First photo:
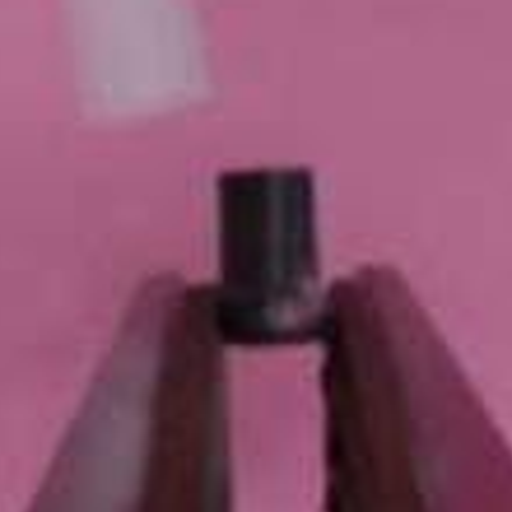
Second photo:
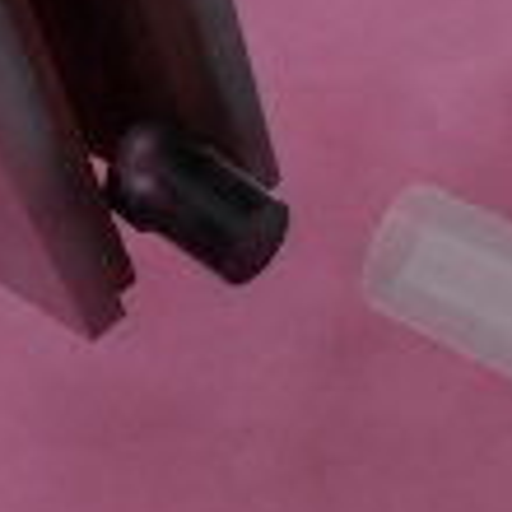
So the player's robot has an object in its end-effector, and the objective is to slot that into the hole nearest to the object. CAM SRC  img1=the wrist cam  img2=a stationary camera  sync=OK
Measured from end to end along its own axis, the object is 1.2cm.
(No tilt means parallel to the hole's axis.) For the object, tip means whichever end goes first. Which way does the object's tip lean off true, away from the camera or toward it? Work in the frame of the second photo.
Toward
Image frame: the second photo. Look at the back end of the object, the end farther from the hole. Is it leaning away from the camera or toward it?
Away
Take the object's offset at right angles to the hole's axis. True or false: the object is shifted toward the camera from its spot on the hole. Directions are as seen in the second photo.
True
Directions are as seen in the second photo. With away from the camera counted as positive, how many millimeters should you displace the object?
6.7 mm
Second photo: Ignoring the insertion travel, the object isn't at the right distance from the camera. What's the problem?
It's too close to the camera.
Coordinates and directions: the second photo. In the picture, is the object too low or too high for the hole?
It's too low in the picture.
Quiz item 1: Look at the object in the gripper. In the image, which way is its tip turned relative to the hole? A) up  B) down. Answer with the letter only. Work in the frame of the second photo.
B
